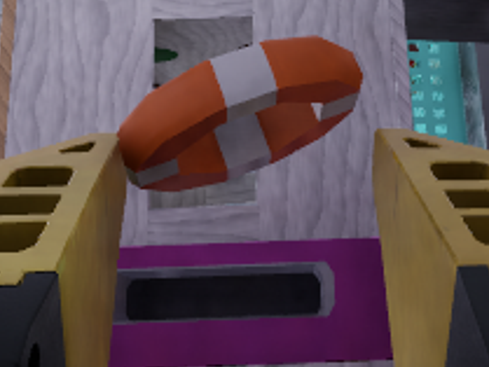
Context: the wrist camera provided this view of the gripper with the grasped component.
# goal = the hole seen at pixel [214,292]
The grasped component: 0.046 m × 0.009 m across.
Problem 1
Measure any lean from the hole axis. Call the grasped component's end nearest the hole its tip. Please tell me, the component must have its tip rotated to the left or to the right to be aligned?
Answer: To the right.
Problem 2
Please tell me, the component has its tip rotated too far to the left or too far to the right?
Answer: Too far to the left.
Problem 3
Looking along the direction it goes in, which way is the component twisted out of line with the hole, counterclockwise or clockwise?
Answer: It's twisted 19° counterclockwise out of line.
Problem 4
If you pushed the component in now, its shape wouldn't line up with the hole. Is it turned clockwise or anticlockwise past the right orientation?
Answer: It's turned anticlockwise past it.
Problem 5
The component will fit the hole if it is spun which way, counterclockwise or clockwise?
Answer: clockwise
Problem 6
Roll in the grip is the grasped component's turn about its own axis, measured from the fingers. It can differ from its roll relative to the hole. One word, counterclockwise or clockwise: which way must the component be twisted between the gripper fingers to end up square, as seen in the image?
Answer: clockwise
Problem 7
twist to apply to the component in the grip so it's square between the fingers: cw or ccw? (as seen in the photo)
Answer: cw
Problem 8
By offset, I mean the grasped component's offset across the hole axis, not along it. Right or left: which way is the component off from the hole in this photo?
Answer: It's off to the right.
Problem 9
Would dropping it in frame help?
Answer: Yes
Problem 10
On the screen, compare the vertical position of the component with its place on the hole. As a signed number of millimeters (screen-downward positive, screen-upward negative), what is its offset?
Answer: -25.6 mm
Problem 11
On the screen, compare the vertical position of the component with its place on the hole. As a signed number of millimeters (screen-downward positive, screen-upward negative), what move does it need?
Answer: +25.6 mm
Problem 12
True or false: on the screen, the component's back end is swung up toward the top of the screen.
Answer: True
